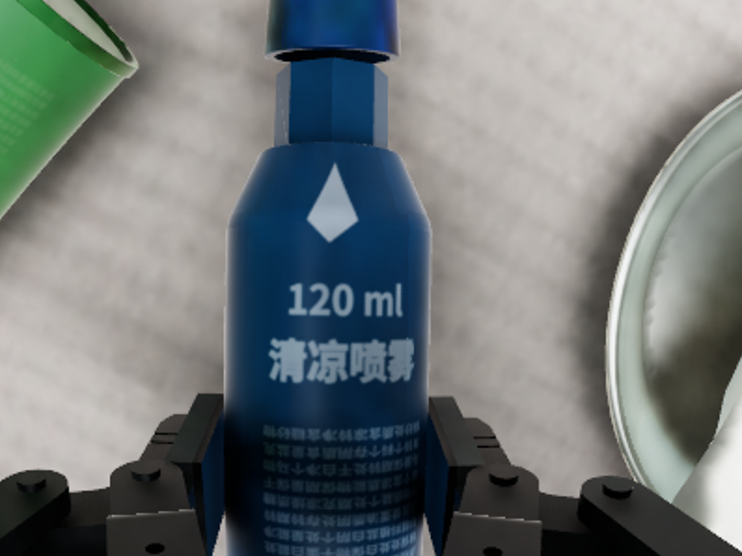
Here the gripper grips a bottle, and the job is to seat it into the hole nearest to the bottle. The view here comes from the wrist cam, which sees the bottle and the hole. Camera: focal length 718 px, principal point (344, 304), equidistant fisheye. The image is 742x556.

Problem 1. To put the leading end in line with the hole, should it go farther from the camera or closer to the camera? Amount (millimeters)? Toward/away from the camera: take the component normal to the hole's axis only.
Unclear from this view: somewhere between 6.0 mm closer and 7.0 mm farther. I'd look again from closer, or from another side.

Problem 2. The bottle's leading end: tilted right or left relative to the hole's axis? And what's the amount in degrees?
0 degrees

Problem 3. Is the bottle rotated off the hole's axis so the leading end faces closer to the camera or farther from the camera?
Farther

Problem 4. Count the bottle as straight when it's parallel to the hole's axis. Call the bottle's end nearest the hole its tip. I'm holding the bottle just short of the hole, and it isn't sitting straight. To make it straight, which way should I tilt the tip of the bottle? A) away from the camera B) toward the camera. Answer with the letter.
B
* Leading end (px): (332, 75)
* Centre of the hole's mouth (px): (332, 57)
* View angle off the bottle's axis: 72 degrees
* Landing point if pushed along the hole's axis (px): (332, 56)
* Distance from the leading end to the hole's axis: 1.7 mm
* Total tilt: 11 degrees
